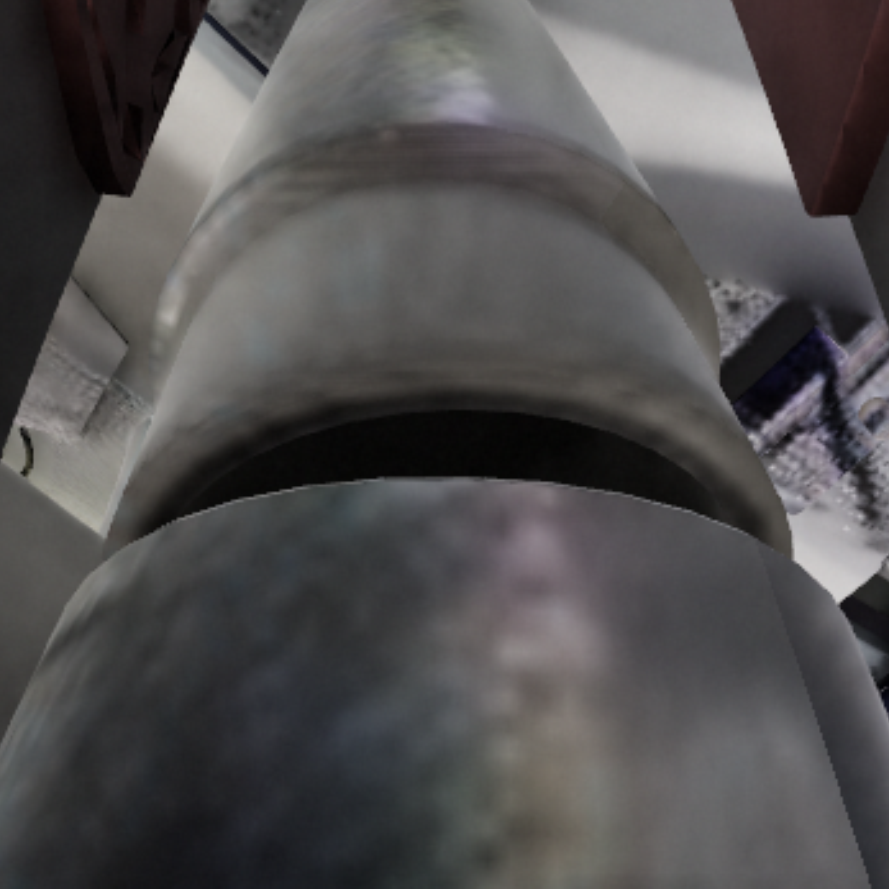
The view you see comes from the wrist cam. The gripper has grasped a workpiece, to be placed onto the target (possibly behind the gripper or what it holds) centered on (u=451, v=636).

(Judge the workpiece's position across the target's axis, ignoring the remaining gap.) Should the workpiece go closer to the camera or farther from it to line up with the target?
Closer
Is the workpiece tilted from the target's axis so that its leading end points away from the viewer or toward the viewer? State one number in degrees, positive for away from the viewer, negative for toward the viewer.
-2
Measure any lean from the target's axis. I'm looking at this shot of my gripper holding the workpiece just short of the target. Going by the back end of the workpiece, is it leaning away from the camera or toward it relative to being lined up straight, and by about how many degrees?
Away from the camera, 2°
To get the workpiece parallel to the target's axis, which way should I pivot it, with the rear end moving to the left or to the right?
Right
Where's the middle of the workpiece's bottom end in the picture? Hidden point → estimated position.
(454, 745)
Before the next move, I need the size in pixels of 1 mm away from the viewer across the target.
7.9
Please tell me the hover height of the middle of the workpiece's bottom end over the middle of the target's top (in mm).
4.1 mm
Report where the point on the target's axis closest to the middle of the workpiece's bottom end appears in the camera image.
(454, 674)
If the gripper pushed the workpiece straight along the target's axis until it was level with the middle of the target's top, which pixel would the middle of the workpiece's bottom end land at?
(452, 708)
